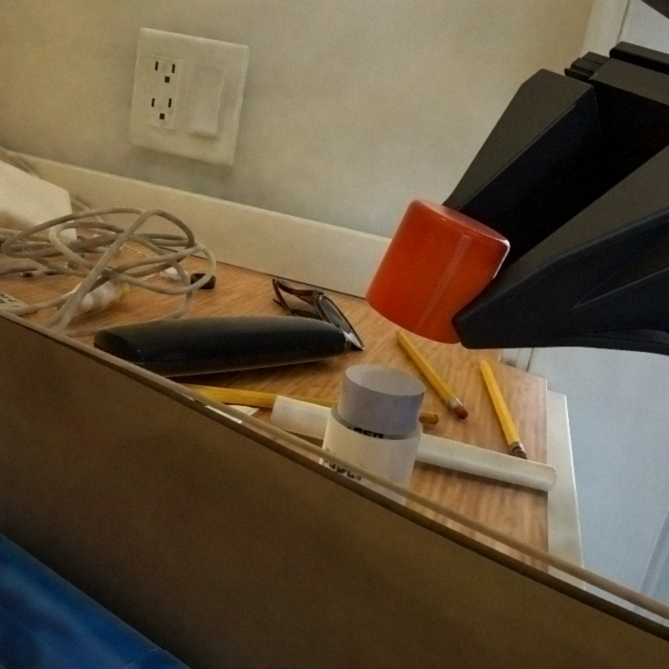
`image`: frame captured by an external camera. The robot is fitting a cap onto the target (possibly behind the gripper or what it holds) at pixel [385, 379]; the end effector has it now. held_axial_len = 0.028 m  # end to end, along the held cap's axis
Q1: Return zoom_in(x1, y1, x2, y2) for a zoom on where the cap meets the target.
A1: zoom_in(180, 120, 510, 450)
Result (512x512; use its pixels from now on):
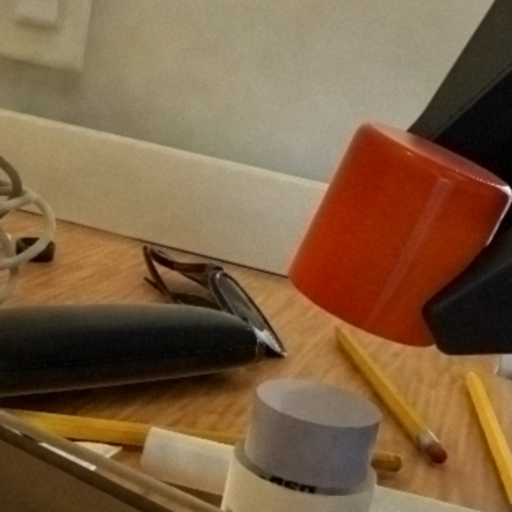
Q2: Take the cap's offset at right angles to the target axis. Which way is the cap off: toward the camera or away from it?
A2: Toward the camera, 3 mm.
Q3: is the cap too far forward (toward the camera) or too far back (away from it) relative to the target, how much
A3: too far forward, 3 mm
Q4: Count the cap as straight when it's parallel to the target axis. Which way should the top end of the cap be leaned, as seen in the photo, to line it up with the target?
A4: Left
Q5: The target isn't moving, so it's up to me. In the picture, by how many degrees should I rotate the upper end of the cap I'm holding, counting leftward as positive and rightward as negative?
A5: 13°
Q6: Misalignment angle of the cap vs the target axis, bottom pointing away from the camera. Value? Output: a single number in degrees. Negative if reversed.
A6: +1
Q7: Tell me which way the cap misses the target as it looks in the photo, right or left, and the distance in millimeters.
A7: Right, 3 millimeters
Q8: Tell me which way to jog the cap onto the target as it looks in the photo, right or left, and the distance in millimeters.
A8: Left, 3 millimeters
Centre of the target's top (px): [318, 401]
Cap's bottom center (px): [361, 306]
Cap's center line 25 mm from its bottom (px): [429, 167]
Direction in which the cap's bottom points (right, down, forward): [-0.39, 0.86, 0.31]
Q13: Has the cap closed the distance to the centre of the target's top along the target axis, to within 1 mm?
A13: No
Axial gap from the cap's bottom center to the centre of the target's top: 19 mm
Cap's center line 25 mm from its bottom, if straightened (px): [395, 156]
